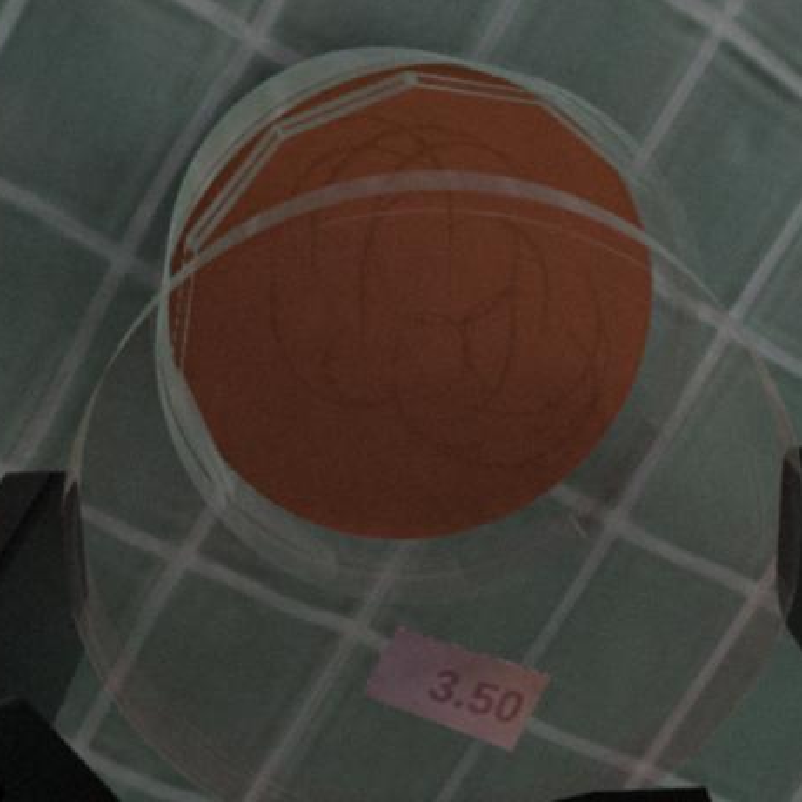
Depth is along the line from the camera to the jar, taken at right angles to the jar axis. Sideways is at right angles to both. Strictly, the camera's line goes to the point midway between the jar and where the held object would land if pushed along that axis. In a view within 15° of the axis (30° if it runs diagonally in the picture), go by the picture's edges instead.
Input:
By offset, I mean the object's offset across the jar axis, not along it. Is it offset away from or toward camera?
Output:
Away
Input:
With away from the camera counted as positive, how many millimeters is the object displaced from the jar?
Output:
7.1 mm
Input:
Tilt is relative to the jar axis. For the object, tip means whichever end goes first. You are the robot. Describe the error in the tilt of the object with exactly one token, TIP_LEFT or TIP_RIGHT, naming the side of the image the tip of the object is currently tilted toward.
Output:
TIP_RIGHT
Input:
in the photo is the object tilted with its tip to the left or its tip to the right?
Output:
right
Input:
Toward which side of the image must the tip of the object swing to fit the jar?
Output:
Left
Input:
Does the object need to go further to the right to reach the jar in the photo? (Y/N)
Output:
Y
